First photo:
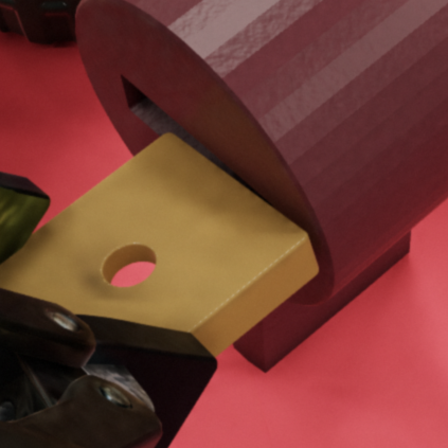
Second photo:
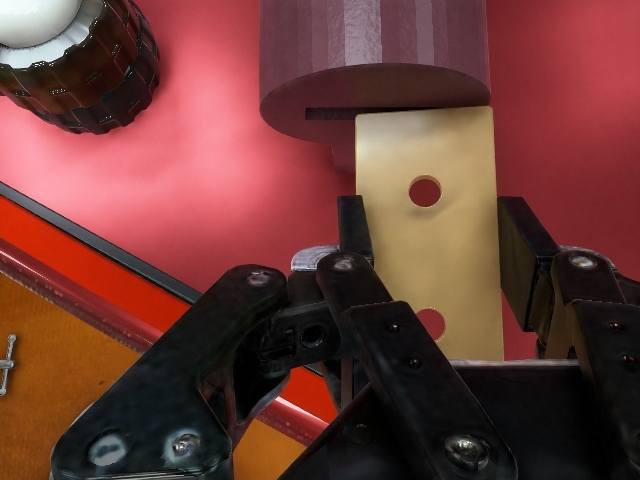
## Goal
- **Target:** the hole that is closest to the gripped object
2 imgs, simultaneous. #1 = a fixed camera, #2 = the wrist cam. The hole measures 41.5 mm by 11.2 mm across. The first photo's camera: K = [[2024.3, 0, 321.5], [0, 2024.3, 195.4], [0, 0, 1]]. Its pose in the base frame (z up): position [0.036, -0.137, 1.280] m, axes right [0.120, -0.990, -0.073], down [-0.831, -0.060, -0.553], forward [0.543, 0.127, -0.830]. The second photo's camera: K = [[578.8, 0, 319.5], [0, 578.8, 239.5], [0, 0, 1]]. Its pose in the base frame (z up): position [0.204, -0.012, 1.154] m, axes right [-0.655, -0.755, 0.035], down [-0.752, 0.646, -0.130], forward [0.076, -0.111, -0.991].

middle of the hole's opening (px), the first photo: [198, 155]
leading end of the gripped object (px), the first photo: [244, 198]
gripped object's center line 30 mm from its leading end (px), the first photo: [111, 302]
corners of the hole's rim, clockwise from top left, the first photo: [119, 73], [273, 206], [279, 240], [129, 109]
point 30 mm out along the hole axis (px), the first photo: [70, 257]
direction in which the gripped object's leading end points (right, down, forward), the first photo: [0.74, -0.59, 0.33]
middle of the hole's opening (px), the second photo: [373, 113]
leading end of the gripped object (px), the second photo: [422, 114]
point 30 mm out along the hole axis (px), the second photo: [376, 210]
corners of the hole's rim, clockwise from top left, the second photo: [305, 107], [445, 106], [436, 119], [305, 120]
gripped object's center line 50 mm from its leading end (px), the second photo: [427, 280]
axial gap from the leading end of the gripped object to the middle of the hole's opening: 1.6 mm
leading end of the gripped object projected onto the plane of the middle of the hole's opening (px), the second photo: [422, 109]
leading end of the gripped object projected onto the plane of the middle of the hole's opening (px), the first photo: [250, 192]

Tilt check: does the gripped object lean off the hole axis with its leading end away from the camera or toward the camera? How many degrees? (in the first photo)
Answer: 0°

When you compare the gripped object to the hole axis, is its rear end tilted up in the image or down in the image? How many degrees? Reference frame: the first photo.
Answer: up, 1°

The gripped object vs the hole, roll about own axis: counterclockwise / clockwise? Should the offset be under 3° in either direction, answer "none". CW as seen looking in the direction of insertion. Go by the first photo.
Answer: counterclockwise

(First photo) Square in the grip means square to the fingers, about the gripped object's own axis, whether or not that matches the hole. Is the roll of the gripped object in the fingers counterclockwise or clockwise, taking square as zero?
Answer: counterclockwise

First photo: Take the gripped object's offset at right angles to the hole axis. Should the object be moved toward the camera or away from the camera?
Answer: away from the camera

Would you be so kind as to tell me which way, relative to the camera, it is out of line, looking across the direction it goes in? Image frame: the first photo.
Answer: Toward the camera

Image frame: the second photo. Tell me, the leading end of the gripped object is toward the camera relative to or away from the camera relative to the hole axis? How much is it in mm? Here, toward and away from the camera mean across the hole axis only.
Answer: toward, 0.4 mm
